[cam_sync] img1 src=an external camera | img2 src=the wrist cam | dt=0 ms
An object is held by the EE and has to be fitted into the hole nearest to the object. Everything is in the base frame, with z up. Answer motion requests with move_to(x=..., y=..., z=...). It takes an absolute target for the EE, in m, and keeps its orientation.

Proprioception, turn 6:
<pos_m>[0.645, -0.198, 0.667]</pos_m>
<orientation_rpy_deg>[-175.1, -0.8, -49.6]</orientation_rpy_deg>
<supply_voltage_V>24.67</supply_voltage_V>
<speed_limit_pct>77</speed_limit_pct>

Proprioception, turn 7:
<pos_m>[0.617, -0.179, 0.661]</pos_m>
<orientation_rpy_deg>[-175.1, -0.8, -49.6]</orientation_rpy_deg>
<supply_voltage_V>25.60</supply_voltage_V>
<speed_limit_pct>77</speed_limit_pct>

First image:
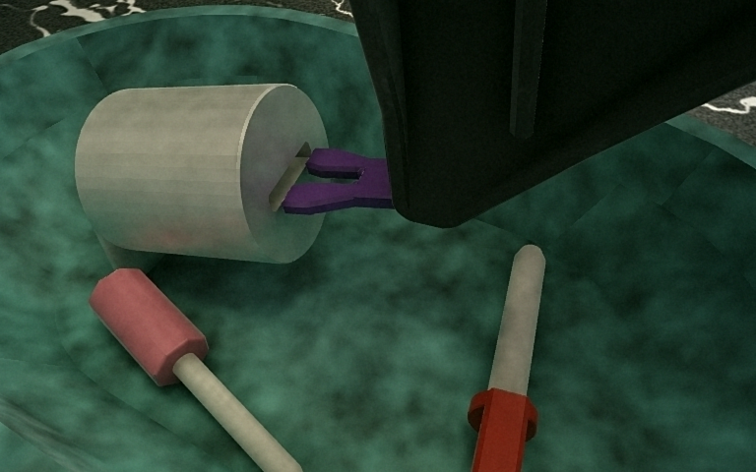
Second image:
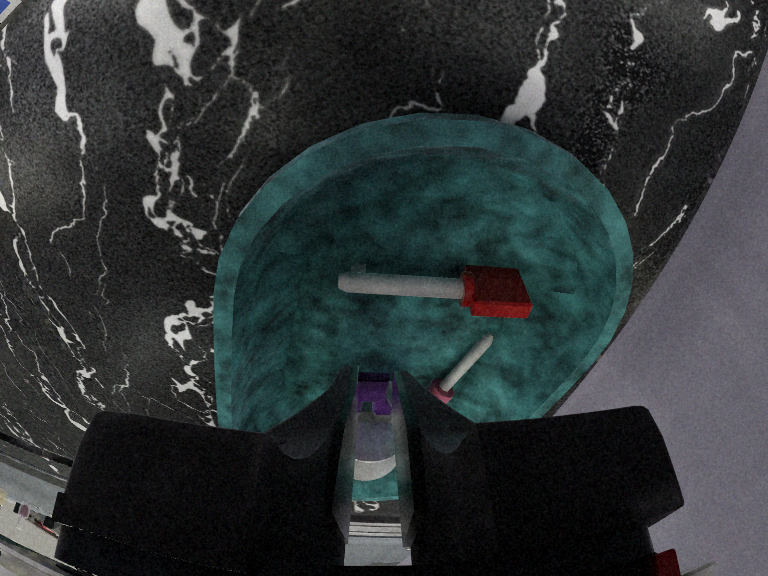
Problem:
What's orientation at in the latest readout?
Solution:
[-175.1, -0.8, -49.6]
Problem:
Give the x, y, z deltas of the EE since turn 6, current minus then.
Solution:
[-0.028, 0.019, -0.006]
